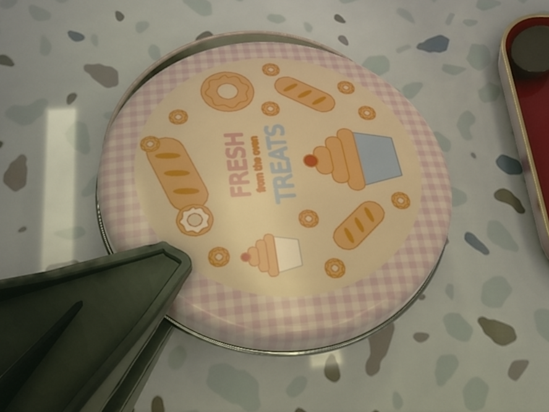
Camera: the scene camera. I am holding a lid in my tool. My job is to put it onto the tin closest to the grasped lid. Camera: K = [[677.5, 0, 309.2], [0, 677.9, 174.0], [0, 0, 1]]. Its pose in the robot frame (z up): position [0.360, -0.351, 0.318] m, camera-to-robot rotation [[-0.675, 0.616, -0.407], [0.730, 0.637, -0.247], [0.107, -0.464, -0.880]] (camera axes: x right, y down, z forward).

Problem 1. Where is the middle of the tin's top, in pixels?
x=262, y=152

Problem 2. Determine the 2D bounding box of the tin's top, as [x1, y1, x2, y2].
[100, 30, 415, 304]

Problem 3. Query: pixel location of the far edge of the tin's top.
x=277, y=30

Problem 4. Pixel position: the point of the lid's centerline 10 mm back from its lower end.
x=280, y=172

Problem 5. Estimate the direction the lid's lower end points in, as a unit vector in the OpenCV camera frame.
[-0.14, 0.56, 0.82]

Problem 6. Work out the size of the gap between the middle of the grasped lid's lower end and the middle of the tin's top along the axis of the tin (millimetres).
12.5

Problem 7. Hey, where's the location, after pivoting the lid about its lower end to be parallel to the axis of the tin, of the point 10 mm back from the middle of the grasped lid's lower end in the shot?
x=279, y=174

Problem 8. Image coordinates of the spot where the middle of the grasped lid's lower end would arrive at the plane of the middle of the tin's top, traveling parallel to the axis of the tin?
x=275, y=200

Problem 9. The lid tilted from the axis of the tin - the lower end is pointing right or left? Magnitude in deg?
1° left

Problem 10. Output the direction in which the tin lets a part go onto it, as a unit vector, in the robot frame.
[0.00, 0.00, -1.00]

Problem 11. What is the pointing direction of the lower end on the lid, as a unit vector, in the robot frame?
[0.10, 0.05, -0.99]

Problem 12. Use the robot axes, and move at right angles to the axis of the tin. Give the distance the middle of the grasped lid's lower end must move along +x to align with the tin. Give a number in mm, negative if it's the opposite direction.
-11.8

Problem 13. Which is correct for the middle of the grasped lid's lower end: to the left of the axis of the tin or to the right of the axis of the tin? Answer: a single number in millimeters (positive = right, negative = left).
8.0

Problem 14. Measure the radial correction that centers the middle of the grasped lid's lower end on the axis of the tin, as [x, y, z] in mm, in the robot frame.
[-11.8, -19.6, 0.0]

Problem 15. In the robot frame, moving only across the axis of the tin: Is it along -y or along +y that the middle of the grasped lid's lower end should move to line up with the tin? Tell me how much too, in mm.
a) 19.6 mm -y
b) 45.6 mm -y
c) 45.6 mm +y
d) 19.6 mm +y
a

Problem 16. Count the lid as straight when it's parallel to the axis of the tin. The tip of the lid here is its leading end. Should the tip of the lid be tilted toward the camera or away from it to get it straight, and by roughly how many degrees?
Away from the camera, 7°

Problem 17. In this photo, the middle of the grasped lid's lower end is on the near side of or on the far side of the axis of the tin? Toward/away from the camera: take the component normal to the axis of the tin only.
Near side
